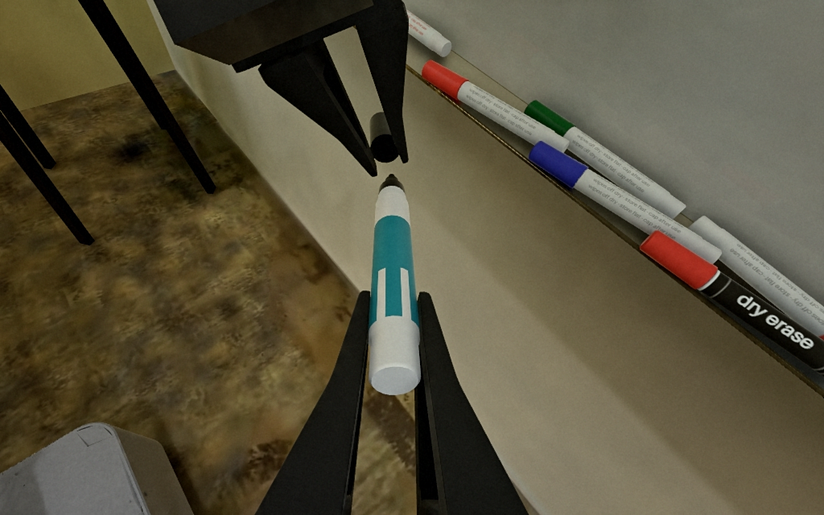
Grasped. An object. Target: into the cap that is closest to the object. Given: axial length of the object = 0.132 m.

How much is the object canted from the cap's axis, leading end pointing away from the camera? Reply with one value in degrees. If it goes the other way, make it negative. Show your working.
Leading end at [391, 175]
50 mm back along its center line: [392, 223]
If it were straight, that would be at [400, 228]
The difference has a component of 6.4 px toward the camera
At about 1.82 px/mm, that's 6.4 / 1.82 = 3.5 mm
Its tail end leans asin(3.5 / 50) = 4° that way, so its leading end points away from the camera
Final answer: 4
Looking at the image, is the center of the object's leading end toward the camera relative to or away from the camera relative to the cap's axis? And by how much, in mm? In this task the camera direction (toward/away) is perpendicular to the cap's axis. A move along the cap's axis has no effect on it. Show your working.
Leading end at [391, 175], cap at [385, 148]
Gap along the axis ≈ 22.0 mm
Pushed straight in, it lands at [388, 157]
Its miss has a component of 9.1 px away from the camera
Scale that way ≈ 1.6 px/mm
Offset = 9.1 / 1.6 = 5.7 mm
Final answer: Away, 5.7 mm
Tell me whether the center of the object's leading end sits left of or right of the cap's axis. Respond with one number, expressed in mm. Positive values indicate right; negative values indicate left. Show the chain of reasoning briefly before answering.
Leading end at [391, 175], cap at [385, 148]
Gap along the axis ≈ 22.0 mm
Pushed straight in, it lands at [388, 157]
Its miss has a component of 1.6 px right
Scale that way ≈ 1.7 px/mm
Offset = 1.6 / 1.7 = 0.9 mm
Final answer: 0.9
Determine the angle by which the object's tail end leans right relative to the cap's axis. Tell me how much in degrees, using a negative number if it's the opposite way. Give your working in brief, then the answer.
Leading end at [391, 175]
50 mm back along its center line: [392, 223]
If it were straight, that would be at [400, 228]
The difference has a component of 7.1 px left
At about 2.23 px/mm, that's 7.1 / 2.23 = 3.2 mm
Its tail end leans asin(3.2 / 50) = 4° that way, so its leading end points right
Final answer: -4
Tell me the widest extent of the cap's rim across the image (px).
25 px
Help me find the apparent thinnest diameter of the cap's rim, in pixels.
23 px
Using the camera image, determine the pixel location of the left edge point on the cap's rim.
[373, 150]
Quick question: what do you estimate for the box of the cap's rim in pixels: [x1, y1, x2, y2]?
[373, 137, 397, 160]
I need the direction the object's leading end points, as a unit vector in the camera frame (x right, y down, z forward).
[-0.05, -0.60, 0.80]
